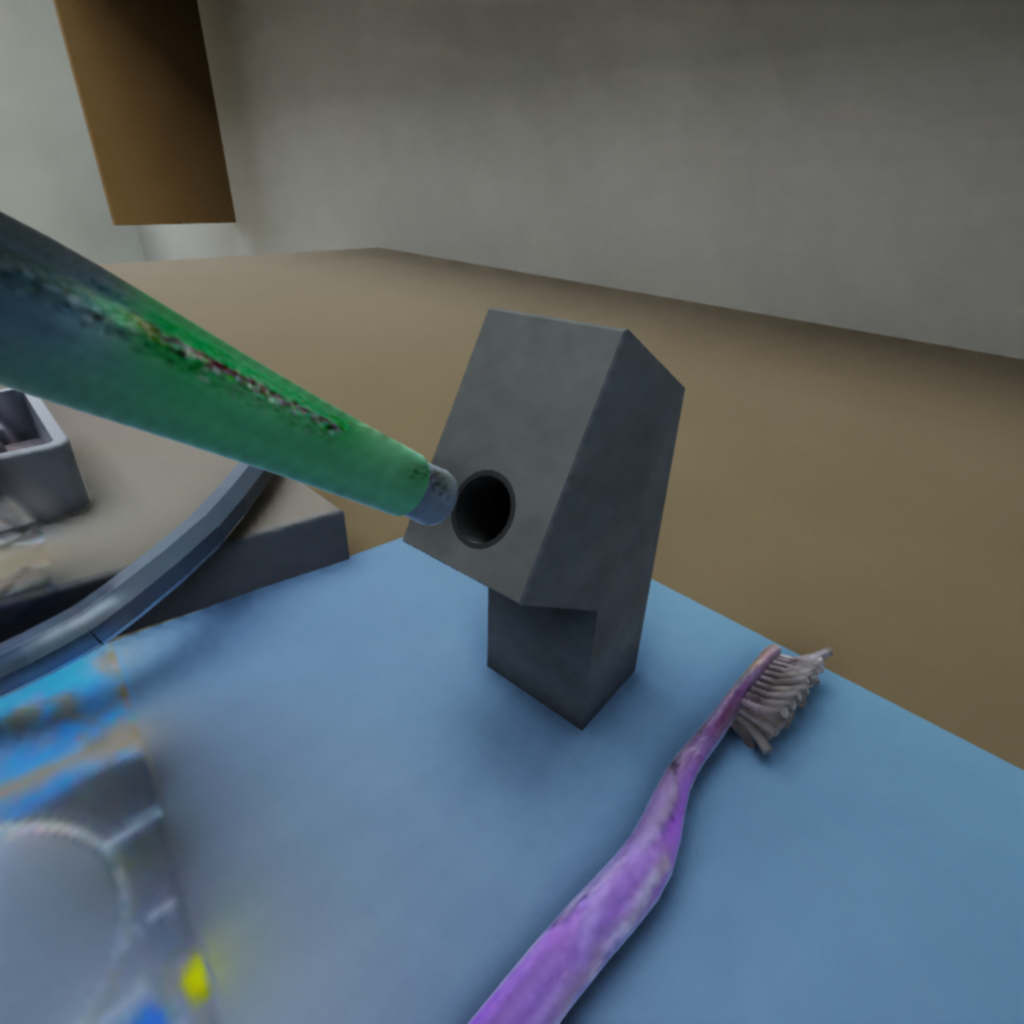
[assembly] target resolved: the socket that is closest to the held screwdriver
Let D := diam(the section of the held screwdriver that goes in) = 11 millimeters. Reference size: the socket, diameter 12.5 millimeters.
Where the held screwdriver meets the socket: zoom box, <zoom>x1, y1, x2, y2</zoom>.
<zoom>180, 370, 590, 780</zoom>
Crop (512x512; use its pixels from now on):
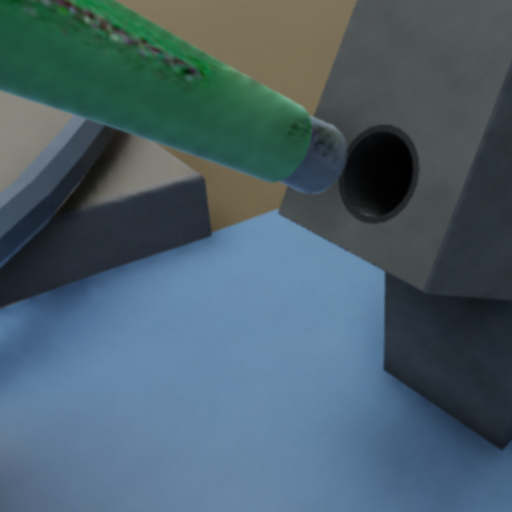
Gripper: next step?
Tilt the held screwdriver's tail end 6 degrees toward the bottom of the picture and 6 degrees to the near side, pivoting on its leading end. Then slide it straight in.
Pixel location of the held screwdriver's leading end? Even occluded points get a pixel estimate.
(326, 162)
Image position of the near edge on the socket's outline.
(411, 183)
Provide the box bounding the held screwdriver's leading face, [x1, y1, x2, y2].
[300, 129, 352, 196]
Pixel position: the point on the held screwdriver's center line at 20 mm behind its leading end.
(204, 108)
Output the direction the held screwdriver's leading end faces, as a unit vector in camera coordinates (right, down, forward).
[0.60, 0.29, 0.74]
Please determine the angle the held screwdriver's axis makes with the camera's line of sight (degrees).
49 degrees
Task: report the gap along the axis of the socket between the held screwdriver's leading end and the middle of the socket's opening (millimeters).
11.4 mm
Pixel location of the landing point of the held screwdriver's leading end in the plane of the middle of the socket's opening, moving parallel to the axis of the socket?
(377, 177)
